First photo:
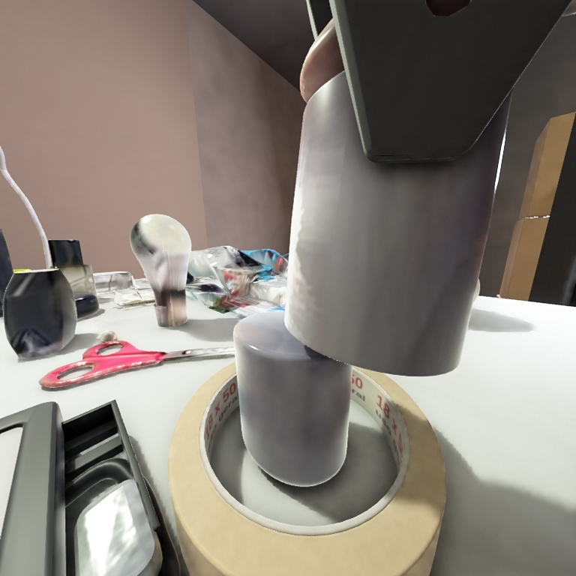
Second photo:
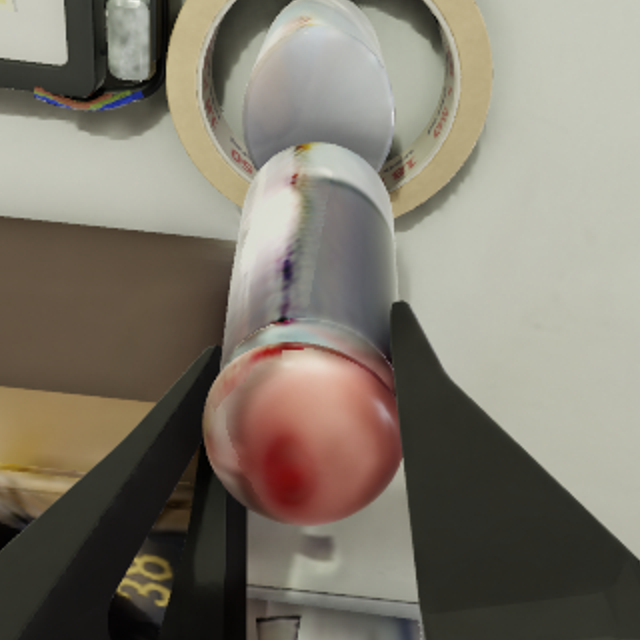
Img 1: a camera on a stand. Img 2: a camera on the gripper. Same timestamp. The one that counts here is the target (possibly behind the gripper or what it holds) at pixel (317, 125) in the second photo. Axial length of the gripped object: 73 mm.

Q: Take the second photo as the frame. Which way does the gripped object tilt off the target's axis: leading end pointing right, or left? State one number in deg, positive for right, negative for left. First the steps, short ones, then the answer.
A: Leading end at [317, 225]
50 mm back along its center line: [310, 370]
If it were straight, that would be at [312, 358]
The difference has a component of 1.5 px left
At about 5.08 px/mm, that's 1.5 / 5.08 = 0.3 mm
Its rear end leans asin(0.3 / 50) = 0° that way
Answer: 0
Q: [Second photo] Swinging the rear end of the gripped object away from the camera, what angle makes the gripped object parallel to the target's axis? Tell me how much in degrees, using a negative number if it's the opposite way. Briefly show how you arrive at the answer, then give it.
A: Leading end at [317, 225]
50 mm back along its center line: [310, 370]
If it were straight, that would be at [312, 358]
The difference has a component of 12.5 px away from the camera
At about 3.8 px/mm, that's 12.5 / 3.8 = 3.3 mm
Its rear end leans asin(3.3 / 50) = 4° that way, so its leading end points towards the camera
Answer: -4
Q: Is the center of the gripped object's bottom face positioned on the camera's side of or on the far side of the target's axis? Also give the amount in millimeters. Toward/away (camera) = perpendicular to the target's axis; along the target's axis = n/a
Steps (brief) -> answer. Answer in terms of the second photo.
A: The second photo: leading end at [317, 225], target at [317, 125]
The first photo: leading end at [358, 329], target at [290, 328]
Let g be the gap along the axis, d the offset away from the second photo's camera, and s the offset to the right in the second photo
s ≈ 0.8 mm
In the second photo it looks 26.3 mm out along the axis: 0.38 g + 0.93 d - 0.01 s = 26.3
In the first photo it looks -0.7 mm out along the axis: 0.92 g - 0.24 d + 0.32 s = -0.7
Solving: g = 5.7 mm, d = 25.9 mm
Answer: Far side, 25.9 mm
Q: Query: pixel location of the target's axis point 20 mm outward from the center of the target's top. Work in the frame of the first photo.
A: [289, 277]
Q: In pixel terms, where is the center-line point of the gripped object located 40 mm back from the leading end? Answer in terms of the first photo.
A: [377, 191]
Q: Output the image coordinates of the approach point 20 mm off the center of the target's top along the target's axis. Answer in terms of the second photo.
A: [316, 159]
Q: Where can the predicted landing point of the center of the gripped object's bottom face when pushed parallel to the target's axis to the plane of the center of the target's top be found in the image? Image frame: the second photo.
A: [317, 214]
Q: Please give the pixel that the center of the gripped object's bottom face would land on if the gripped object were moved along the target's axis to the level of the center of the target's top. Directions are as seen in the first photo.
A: [357, 346]
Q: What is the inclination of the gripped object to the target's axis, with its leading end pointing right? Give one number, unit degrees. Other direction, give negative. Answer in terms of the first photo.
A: -3
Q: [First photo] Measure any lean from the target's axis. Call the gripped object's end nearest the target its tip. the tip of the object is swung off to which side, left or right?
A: left
